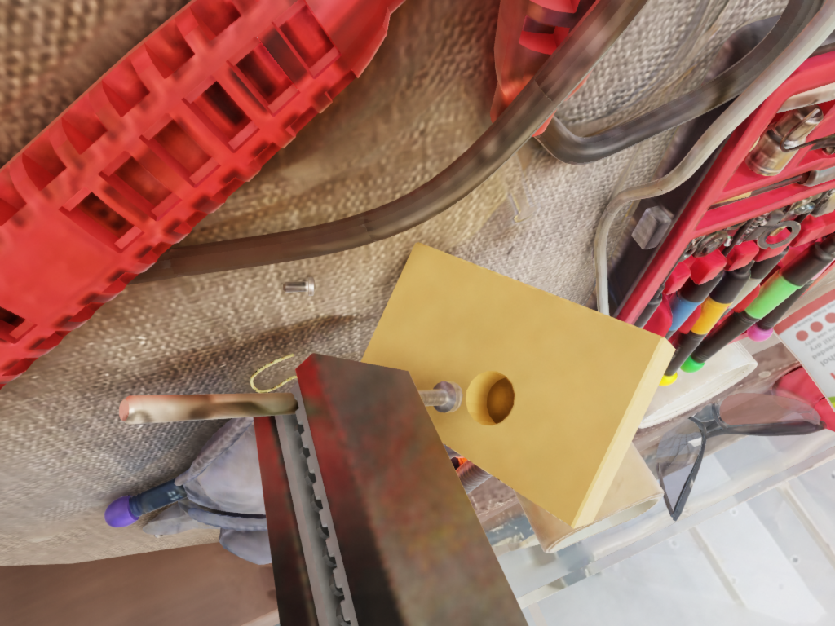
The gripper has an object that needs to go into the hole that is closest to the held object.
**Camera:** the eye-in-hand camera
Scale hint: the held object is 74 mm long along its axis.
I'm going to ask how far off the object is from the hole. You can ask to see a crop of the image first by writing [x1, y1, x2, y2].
[360, 310, 520, 470]
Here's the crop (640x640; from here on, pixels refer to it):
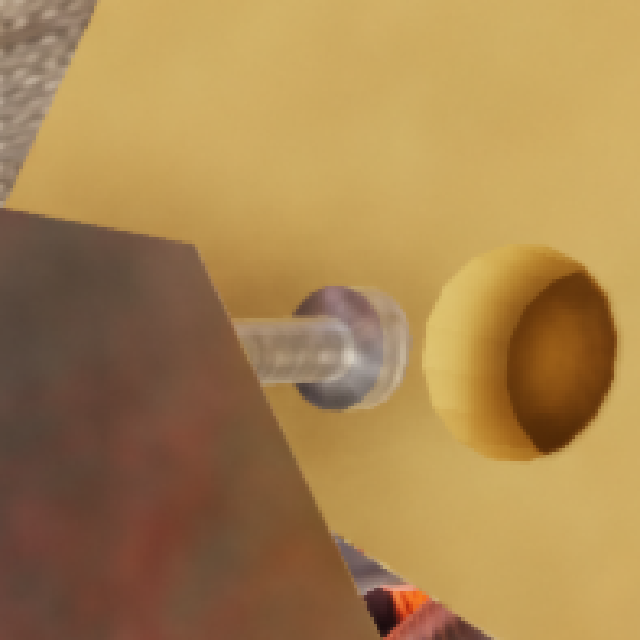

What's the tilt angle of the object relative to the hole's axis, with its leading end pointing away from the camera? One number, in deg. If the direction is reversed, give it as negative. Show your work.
If it were straight, the object would be seen about 29° from end-on
It's seen about 34° from end-on
Its rear end leans 34 - 29 = 5° farther from the camera, so its leading end points closer to the camera
=> -5

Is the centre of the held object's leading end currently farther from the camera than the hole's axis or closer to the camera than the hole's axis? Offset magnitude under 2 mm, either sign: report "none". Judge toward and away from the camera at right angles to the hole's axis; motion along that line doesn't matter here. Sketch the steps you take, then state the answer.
Leading end at (370, 346), hole at (518, 352)
Gap along the axis ≈ 6.2 mm
Pushed straight in, it lands at (419, 356)
Its miss has a component of 96.2 px farther from the camera
Scale that way ≈ 15.05 px/mm
Offset = 96.2 / 15.05 = 6.4 mm
=> farther

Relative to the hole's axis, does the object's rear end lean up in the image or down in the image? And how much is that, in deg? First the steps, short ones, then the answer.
Leading end at (370, 346)
10 mm back along its center line: (267, 351)
If it were straight, that would be at (281, 329)
The difference has a component of 24.3 px down in the image
At about 18.49 px/mm, that's 24.3 / 18.49 = 1.3 mm
Its rear end leans asin(1.3 / 10) = 7° that way, so its leading end points up in the image
=> 7° down
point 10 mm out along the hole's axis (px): (441, 335)
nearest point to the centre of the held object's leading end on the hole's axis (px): (471, 342)
